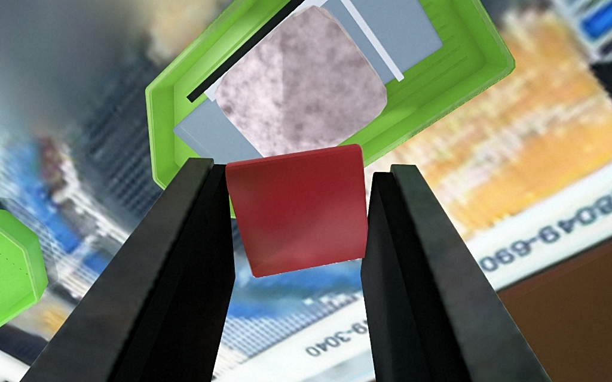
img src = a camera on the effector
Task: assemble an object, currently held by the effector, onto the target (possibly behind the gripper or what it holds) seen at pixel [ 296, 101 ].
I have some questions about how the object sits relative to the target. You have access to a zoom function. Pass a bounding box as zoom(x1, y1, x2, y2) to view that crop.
zoom(70, 0, 440, 370)
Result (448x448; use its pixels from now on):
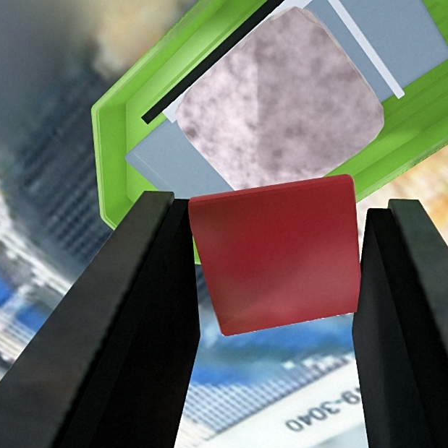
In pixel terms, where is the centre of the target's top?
(274, 123)
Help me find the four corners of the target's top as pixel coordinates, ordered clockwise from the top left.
(168, 116), (293, 4), (386, 130), (260, 216)
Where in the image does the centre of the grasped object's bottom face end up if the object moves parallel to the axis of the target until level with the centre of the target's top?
(306, 161)
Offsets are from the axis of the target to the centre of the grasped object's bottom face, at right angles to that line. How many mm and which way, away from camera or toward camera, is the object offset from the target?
5 mm away from the camera.
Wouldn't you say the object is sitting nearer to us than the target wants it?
No
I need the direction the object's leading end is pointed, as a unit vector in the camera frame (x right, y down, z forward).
[0.02, -0.53, 0.85]
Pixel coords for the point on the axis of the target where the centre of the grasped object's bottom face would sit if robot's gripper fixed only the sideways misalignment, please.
(234, 209)
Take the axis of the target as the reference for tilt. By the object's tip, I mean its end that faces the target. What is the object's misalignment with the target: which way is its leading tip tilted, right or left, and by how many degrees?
Left, 6 degrees
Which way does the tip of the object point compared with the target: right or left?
Left
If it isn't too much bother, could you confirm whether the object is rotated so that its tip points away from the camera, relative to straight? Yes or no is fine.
Yes
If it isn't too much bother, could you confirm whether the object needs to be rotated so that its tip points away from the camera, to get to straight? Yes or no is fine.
No
